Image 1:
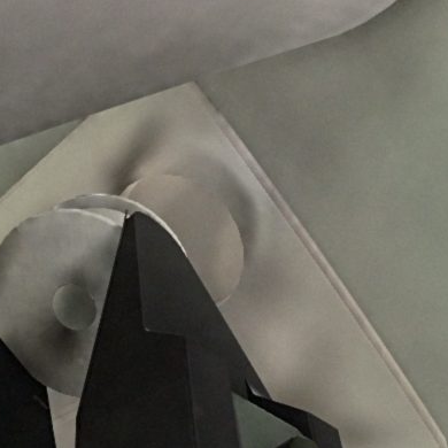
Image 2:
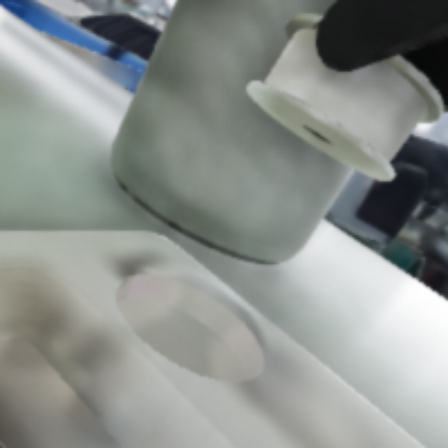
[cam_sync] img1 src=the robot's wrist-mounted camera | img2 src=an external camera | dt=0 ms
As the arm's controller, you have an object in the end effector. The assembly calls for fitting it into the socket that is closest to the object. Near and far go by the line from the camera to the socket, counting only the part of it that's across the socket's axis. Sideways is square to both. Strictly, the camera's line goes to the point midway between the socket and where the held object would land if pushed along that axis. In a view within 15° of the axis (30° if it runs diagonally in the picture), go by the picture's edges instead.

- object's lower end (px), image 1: (106, 283)
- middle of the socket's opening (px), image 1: (172, 247)
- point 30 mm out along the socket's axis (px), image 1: (85, 316)
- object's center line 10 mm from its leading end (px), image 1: (75, 306)
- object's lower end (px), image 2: (316, 136)
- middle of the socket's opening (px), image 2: (191, 322)
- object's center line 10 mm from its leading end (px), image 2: (360, 73)
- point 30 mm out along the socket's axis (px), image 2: (293, 155)
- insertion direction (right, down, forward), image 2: [-0.42, 0.77, 0.48]
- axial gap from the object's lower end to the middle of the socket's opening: 33.0 mm
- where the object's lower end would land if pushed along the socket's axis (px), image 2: (210, 306)
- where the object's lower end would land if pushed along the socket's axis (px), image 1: (201, 210)

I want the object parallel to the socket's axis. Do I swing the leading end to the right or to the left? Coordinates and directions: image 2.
right

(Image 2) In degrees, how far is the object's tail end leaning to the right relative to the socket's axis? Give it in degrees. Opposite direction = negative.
3

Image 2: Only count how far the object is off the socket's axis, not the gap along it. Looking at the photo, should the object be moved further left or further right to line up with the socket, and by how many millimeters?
Further left, 1.4 mm

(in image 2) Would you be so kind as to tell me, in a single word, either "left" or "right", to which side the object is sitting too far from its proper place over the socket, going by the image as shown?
right

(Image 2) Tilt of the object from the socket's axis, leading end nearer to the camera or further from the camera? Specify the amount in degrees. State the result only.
nearer, 9°

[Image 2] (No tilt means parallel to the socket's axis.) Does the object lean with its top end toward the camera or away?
away

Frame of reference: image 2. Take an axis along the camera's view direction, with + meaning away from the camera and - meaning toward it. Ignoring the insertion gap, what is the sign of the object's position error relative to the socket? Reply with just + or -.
+

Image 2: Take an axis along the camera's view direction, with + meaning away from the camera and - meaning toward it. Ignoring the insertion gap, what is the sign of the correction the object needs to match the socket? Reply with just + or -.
-
